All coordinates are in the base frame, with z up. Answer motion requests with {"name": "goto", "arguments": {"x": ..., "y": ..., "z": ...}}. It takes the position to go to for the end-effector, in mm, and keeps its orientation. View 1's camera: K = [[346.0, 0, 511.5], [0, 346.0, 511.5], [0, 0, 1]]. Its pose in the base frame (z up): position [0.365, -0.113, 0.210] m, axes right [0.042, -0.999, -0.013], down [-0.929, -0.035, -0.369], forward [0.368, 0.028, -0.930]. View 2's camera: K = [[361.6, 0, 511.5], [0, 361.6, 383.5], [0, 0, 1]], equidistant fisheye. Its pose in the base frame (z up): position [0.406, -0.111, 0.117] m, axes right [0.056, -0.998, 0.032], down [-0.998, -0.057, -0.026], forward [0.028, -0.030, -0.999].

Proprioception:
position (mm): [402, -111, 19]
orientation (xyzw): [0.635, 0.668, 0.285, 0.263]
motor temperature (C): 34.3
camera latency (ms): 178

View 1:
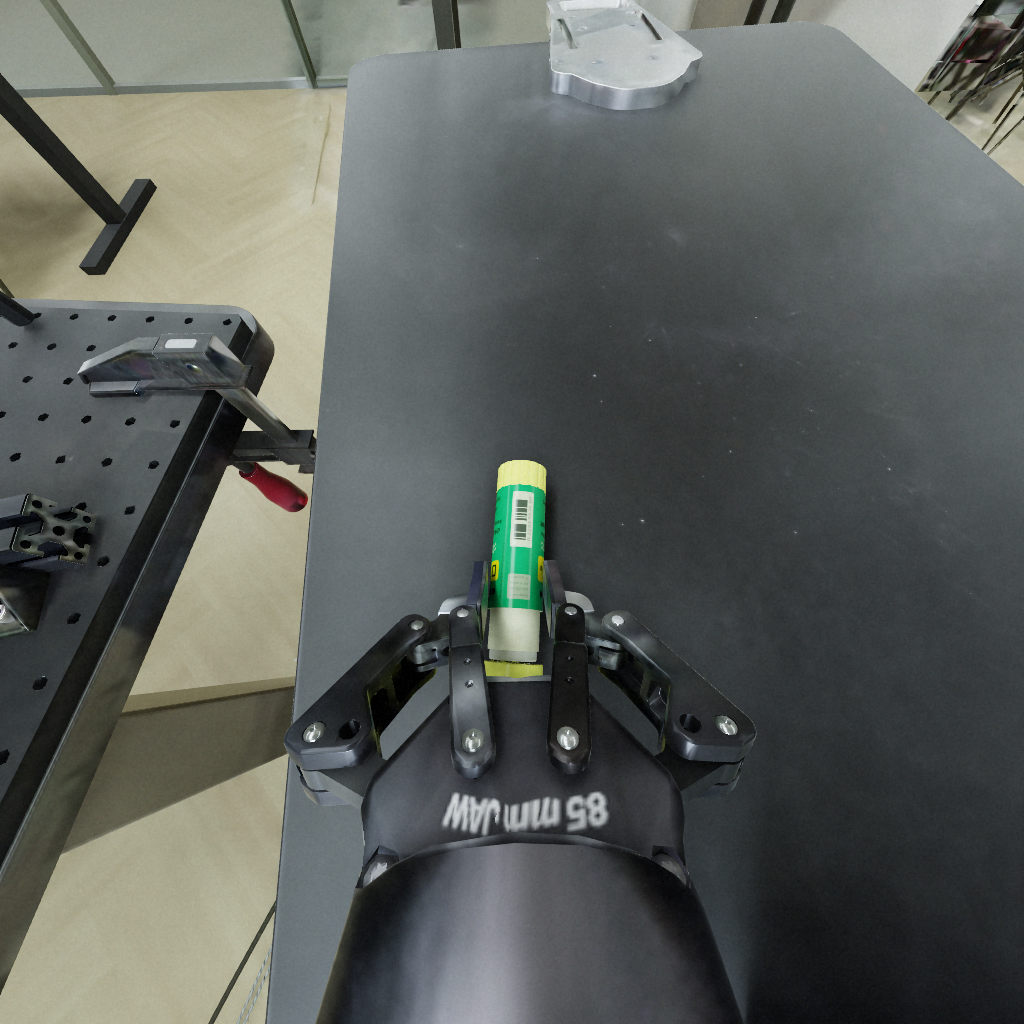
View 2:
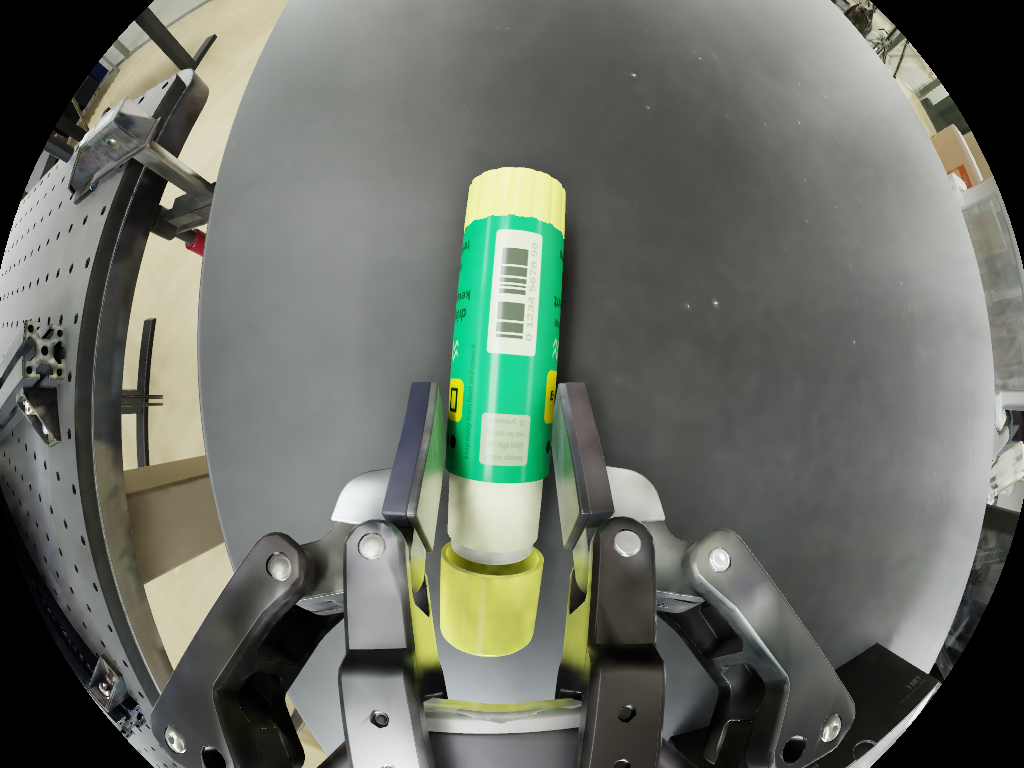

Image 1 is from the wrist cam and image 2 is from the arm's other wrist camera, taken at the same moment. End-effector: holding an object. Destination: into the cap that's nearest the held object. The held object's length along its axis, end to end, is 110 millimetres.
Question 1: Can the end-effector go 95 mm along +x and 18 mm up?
{"name": "goto", "arguments": {"x": 497, "y": -111, "z": 37}}
